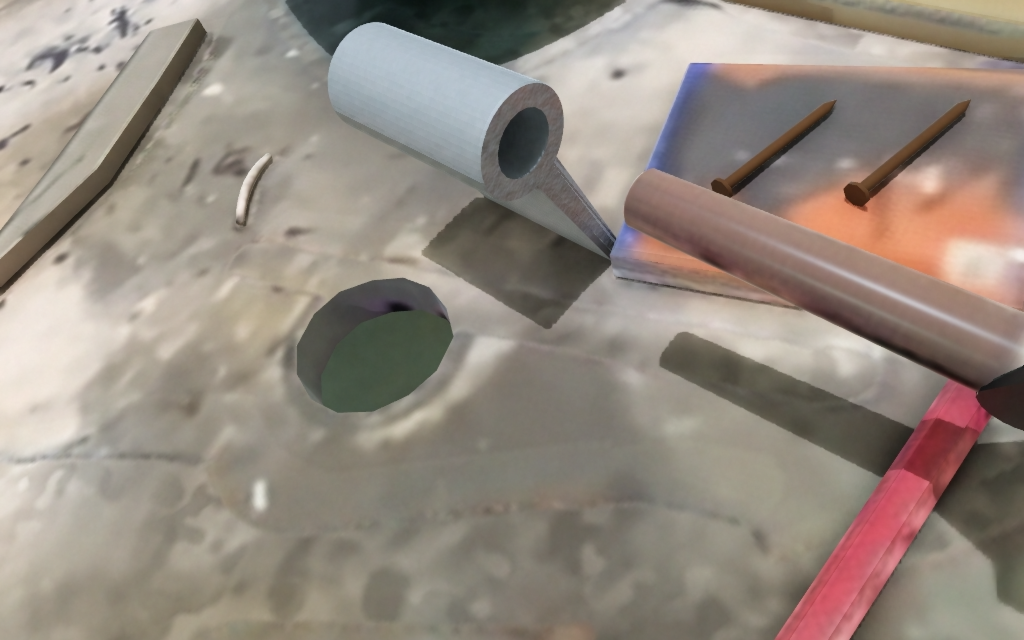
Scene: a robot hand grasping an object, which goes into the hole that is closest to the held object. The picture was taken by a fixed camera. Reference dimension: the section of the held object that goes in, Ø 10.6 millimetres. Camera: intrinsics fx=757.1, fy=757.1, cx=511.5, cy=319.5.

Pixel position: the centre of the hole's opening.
[524, 143]

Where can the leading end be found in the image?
[636, 195]

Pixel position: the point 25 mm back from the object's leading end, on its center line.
[785, 259]

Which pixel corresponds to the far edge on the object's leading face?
[647, 200]

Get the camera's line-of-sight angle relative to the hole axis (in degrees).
52.4

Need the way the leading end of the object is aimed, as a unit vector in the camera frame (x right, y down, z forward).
[-0.78, -0.44, 0.45]

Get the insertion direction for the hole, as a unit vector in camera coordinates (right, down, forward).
[-0.72, -0.44, 0.54]

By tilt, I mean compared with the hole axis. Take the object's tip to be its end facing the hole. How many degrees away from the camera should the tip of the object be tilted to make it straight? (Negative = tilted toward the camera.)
6.1°

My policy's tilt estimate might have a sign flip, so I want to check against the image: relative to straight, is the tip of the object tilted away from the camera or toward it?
The tip is tilted toward the camera.
